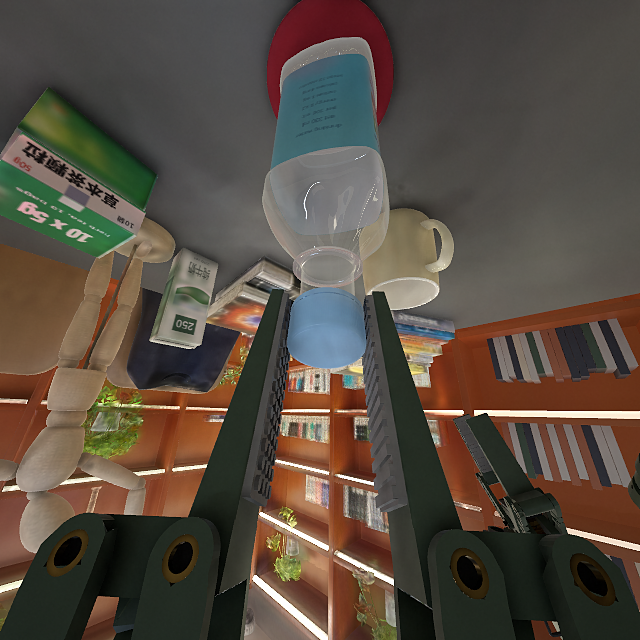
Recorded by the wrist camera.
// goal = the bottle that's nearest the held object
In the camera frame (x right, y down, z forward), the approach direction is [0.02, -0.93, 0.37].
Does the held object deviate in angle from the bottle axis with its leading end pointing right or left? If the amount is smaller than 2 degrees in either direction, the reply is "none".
none
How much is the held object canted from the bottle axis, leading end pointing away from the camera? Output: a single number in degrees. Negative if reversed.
19
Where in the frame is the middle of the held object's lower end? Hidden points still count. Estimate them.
(327, 313)
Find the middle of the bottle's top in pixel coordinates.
(327, 271)
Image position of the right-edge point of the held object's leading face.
(363, 314)
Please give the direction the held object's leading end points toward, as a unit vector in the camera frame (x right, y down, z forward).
[0.03, -0.76, 0.65]
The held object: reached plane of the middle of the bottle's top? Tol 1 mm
no
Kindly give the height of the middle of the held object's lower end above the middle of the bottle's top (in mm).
23.2 mm
